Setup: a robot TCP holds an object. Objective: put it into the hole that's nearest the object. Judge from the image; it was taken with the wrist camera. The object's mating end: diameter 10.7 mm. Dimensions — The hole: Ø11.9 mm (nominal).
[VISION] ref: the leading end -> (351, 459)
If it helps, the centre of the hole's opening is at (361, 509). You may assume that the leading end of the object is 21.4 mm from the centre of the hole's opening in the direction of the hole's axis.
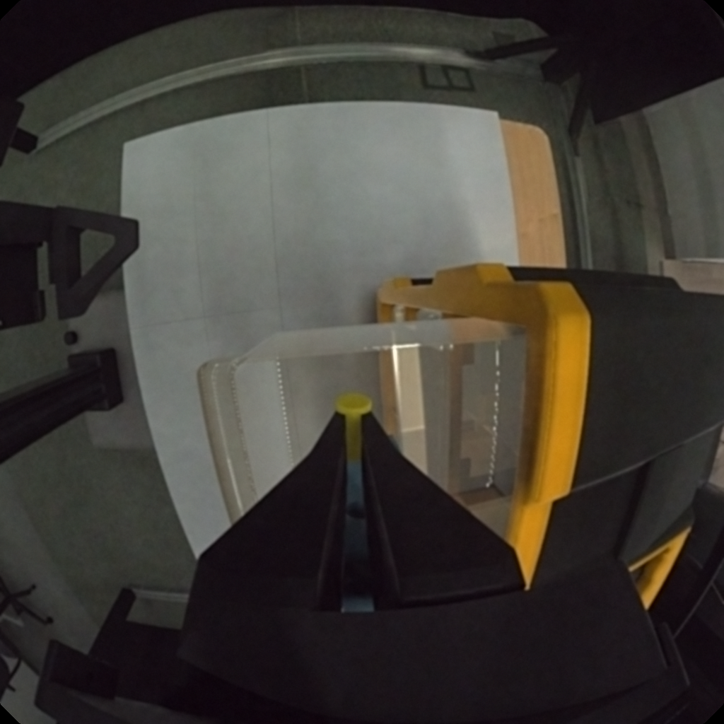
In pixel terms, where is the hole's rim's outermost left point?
(345, 510)
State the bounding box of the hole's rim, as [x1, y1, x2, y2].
[345, 500, 376, 518]
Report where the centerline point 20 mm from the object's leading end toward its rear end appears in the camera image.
(353, 411)
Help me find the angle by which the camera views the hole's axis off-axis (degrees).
54 degrees
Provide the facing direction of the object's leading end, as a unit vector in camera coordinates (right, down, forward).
[-0.03, 0.93, 0.37]
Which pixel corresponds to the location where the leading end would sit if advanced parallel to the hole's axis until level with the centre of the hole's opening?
(354, 507)
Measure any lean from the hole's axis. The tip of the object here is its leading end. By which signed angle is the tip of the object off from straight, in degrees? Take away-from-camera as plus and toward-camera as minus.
+10°
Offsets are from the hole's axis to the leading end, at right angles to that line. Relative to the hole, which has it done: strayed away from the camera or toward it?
away
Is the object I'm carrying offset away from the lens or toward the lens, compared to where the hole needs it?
It's offset away from the lens.
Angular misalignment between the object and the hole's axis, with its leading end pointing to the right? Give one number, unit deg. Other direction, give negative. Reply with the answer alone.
-4
